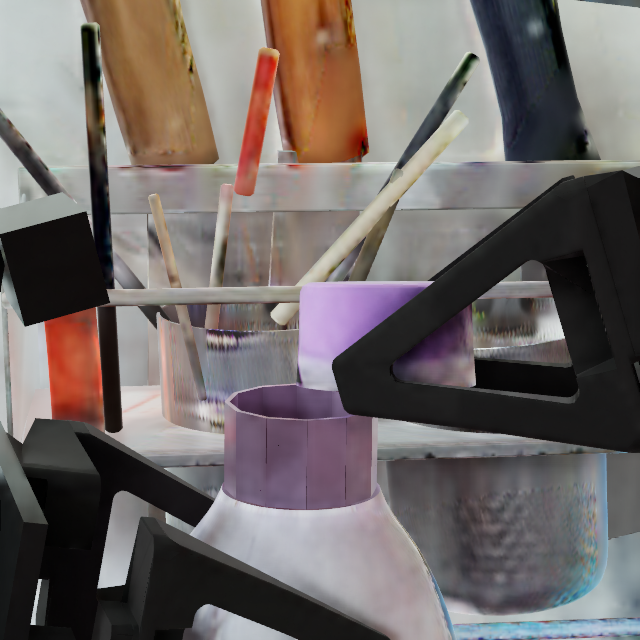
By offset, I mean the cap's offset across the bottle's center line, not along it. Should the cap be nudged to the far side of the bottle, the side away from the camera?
Yes

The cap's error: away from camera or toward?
Toward the camera.

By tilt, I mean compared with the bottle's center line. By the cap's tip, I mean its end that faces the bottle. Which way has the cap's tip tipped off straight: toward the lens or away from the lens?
Toward the lens, by 9°.

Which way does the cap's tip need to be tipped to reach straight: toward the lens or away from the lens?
Away from the lens, by 9°.

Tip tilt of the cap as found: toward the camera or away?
As found, the tip is tilted 9° toward the camera.

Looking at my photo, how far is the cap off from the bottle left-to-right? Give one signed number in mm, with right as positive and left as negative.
+23.0 mm

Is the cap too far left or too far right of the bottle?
right
